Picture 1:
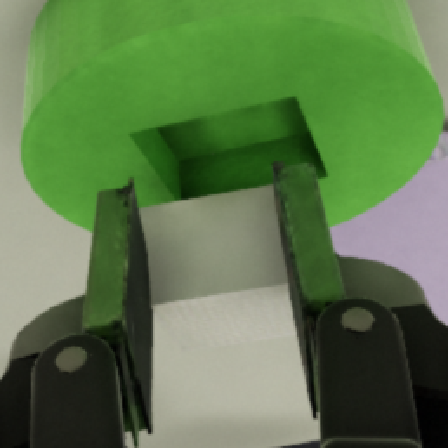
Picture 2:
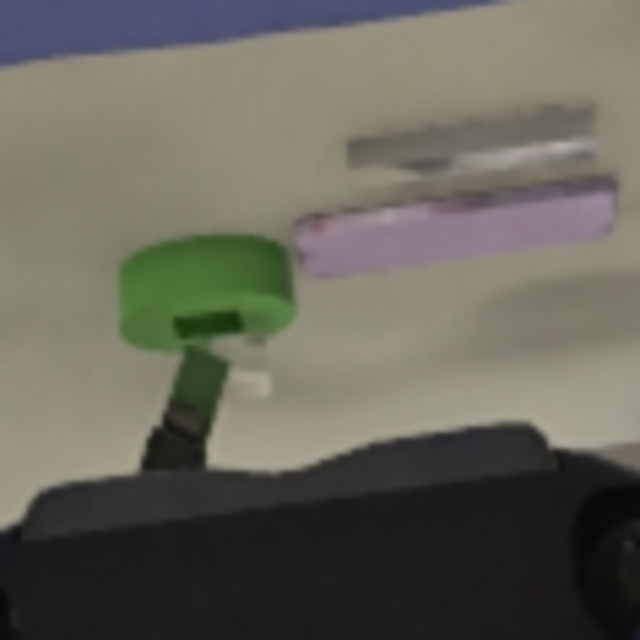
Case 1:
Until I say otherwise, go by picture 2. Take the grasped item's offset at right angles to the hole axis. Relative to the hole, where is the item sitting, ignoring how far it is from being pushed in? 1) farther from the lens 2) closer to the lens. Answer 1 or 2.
1

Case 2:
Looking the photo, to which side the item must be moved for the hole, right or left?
Left

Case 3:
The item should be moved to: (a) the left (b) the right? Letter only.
a

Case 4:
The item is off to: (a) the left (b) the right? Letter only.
b
